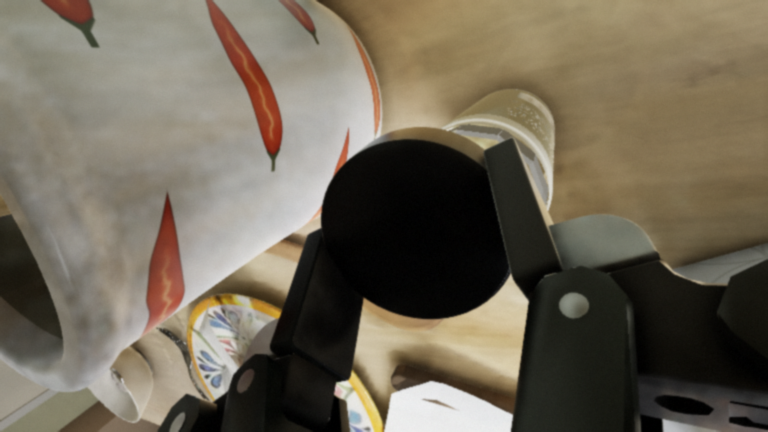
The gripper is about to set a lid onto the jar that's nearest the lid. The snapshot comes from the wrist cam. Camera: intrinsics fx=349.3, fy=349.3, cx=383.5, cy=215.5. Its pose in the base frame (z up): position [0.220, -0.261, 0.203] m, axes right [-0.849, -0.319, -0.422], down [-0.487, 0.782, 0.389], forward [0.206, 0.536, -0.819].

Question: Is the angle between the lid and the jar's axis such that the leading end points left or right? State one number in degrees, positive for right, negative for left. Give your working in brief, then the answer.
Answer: Leading end at (421, 217)
10 mm back along its center line: (413, 234)
If it were straight, that would be at (408, 233)
The difference has a component of 4.6 px right
At about 3.75 px/mm, that's 4.6 / 3.75 = 1.2 mm
Its tail end leans asin(1.2 / 10) = 7° that way, so its leading end points left
So: -7
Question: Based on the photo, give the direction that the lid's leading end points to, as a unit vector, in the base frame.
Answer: [0.11, 0.04, -0.99]
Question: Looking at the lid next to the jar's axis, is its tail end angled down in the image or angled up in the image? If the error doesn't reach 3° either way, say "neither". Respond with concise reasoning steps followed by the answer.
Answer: Leading end at (421, 217)
10 mm back along its center line: (413, 234)
If it were straight, that would be at (408, 233)
The difference has a component of 0.0 px up in the image
At about 3.45 px/mm, that's 0.0 / 3.45 = 0.0 mm
Its tail end leans asin(0.0 / 10) = 0° that way
So: neither
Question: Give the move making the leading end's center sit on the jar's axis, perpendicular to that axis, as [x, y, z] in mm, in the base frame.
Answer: [-8.3, -3.4, 0.0]
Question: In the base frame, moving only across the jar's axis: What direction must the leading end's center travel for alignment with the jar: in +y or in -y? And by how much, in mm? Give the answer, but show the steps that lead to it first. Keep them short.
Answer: Move right ≈ 9.0 mm, along [-0.94, -0.35, 0.00]
Move down in the image ≈ -0.3 mm, along [-0.35, 0.94, 0.00]
y: 9.0 × -0.35 + -0.3 × 0.94 = -3.4 mm
So: -y, 3.4 mm
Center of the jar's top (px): (465, 203)
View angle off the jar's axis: 25°
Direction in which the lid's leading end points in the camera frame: [0.31, -0.41, 0.86]
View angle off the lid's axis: 28°
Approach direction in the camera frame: [0.42, -0.39, 0.82]
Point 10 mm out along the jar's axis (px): (457, 216)
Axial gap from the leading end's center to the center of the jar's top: 14.8 mm
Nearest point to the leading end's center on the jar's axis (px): (453, 223)
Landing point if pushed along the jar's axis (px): (437, 199)
